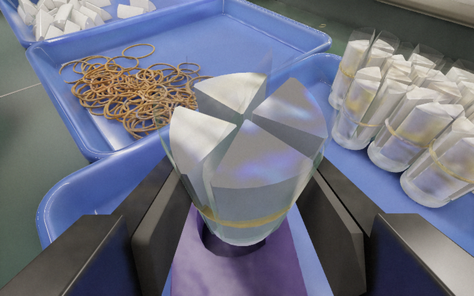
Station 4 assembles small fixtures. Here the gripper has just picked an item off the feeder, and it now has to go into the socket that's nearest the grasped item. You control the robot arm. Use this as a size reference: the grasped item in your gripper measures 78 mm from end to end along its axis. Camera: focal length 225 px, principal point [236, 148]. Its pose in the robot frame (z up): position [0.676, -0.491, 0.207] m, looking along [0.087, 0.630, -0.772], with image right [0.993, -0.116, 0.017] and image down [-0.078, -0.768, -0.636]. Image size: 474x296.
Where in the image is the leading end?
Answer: [241, 208]
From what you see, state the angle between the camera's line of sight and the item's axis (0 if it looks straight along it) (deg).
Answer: 19.3
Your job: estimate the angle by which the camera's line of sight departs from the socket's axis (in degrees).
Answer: 22.5
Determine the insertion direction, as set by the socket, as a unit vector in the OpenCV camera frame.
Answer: [-0.02, 0.64, 0.77]
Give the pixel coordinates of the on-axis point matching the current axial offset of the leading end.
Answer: [234, 209]
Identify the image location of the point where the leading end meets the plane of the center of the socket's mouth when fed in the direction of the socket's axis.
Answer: [241, 216]
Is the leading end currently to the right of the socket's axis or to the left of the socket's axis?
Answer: right
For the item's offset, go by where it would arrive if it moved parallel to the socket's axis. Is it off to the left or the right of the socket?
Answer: right
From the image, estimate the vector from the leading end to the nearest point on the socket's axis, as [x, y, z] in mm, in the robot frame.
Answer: [-4.0, 0.0, 0.0]
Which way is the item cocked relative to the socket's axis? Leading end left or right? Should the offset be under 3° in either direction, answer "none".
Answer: none
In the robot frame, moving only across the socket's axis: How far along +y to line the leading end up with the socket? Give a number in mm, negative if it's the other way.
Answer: 0.0
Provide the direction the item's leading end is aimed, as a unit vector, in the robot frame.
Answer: [0.04, 0.09, -1.00]
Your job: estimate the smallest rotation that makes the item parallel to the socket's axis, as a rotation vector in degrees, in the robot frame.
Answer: [-5, 2, 0]
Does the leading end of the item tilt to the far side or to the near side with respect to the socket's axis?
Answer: far side
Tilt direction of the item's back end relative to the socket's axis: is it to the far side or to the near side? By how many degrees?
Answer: 5.2° to the near side
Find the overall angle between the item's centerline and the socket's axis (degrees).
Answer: 5.3
